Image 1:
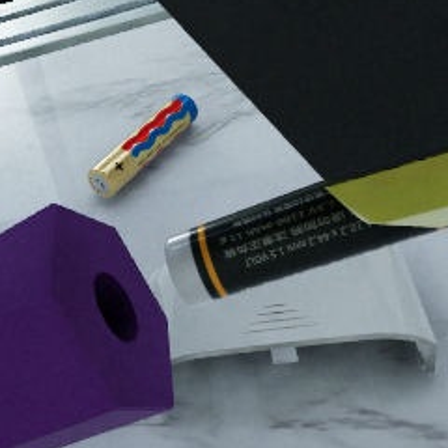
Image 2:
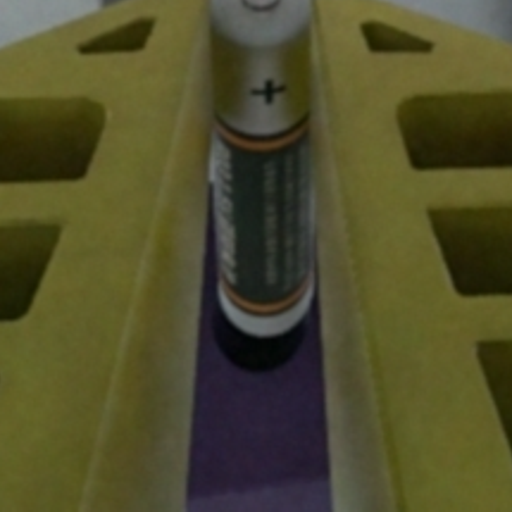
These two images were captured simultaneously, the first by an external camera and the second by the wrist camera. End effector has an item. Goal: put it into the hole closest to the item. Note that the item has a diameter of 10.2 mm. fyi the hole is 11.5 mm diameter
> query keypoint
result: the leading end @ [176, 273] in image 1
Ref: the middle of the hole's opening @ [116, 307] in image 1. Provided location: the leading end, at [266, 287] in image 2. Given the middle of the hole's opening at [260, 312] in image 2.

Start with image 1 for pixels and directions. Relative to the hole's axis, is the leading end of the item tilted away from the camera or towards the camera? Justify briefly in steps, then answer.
Leading end at [176, 273]
20 mm back along its center line: [330, 221]
If it were straight, that would be at [322, 206]
The difference has a component of 2.0 px away from the camera
At about 1.12 px/mm, that's 2.0 / 1.12 = 1.8 mm
Its tail end leans asin(1.8 / 20) = 5° that way, so its leading end points towards the camera
Answer: towards

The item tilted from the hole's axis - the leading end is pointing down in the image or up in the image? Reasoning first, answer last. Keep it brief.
Leading end at [176, 273]
20 mm back along its center line: [330, 221]
If it were straight, that would be at [322, 206]
The difference has a component of 17.1 px down in the image
At about 8.19 px/mm, that's 17.1 / 8.19 = 2.1 mm
Its tail end leans asin(2.1 / 20) = 6° that way, so its leading end points up in the image
Answer: up
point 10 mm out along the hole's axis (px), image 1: [177, 279]
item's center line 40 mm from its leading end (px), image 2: [261, 25]
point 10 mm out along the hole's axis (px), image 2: [259, 273]
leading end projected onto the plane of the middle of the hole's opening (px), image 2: [267, 329]
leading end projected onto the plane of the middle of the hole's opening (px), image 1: [109, 304]
